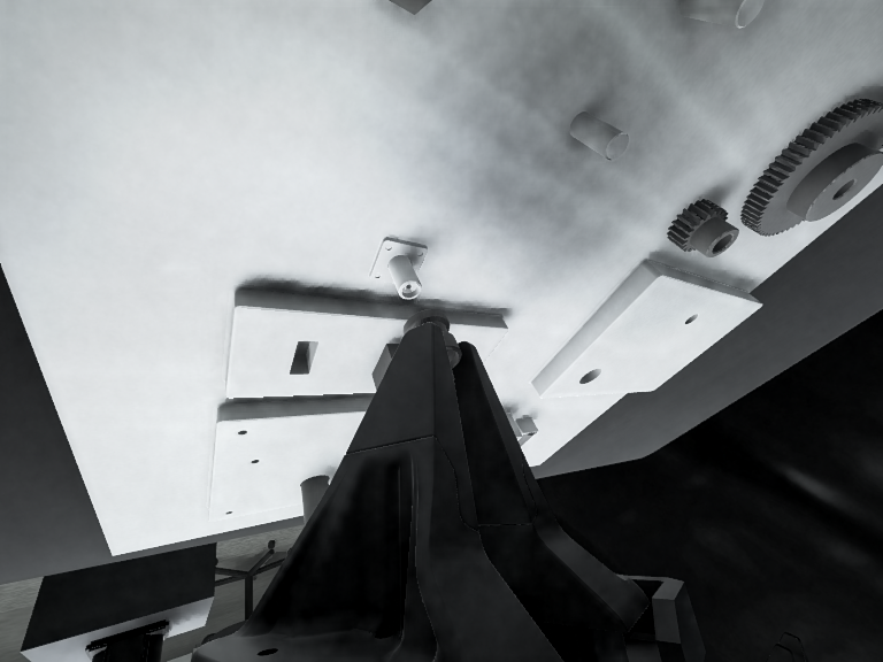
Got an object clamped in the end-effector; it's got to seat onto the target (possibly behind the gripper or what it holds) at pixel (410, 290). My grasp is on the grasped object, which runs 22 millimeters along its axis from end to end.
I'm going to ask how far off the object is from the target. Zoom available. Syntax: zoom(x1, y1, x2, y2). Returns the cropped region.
zoom(370, 250, 490, 370)
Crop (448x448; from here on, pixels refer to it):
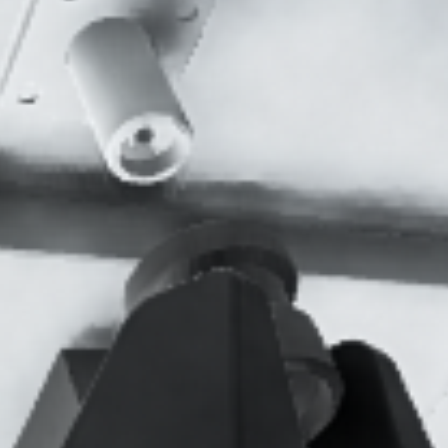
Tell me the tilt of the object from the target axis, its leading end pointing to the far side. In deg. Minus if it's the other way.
0
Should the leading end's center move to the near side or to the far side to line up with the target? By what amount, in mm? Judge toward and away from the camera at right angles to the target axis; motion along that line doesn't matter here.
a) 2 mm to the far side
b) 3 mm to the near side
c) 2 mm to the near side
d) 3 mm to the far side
c
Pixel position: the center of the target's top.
(152, 150)
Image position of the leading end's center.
(205, 279)
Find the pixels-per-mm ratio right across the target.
11.0
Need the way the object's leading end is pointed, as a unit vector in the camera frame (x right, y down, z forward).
[-0.33, -0.72, 0.61]
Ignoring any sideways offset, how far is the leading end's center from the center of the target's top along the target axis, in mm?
15 mm
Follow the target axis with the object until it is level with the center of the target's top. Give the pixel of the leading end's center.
(154, 164)
